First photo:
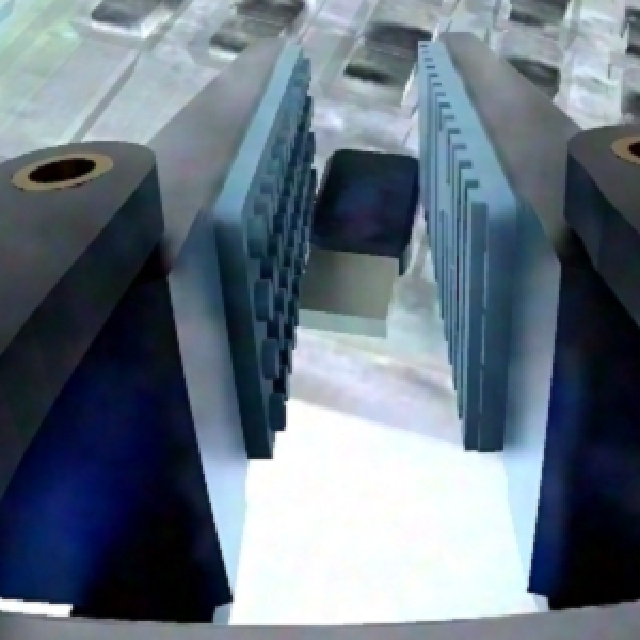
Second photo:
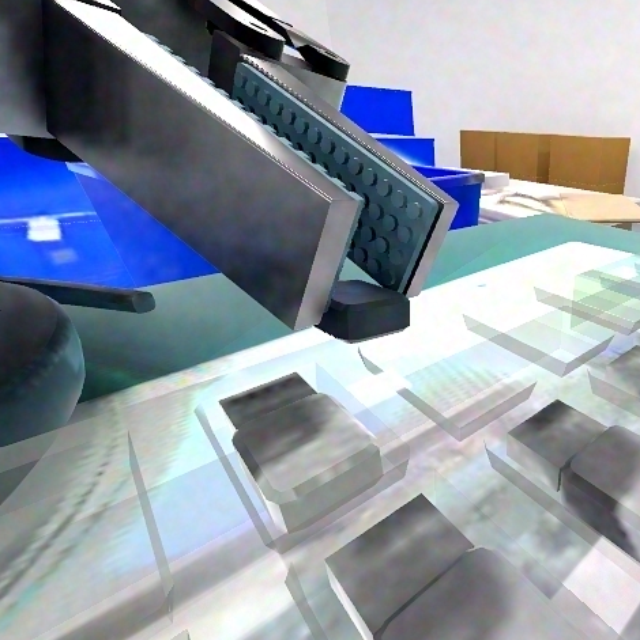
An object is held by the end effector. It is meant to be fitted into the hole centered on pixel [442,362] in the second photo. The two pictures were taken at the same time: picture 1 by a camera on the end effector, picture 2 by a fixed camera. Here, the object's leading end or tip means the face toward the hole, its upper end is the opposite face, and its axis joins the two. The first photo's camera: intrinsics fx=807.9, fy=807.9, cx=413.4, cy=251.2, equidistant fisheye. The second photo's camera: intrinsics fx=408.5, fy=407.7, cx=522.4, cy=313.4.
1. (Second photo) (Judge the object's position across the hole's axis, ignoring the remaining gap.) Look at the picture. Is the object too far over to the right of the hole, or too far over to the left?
left
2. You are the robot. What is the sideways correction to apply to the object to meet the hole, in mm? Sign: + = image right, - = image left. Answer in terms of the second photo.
+18 mm
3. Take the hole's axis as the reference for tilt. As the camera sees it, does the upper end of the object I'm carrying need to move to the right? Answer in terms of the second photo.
No
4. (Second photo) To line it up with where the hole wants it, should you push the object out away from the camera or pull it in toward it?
Pull in
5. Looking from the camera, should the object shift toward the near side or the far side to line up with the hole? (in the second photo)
Near side
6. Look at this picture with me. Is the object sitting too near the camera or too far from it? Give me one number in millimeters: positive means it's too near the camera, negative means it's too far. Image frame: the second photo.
-13 mm
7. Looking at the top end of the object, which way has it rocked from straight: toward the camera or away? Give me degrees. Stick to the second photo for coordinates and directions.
Away from the camera, 7°
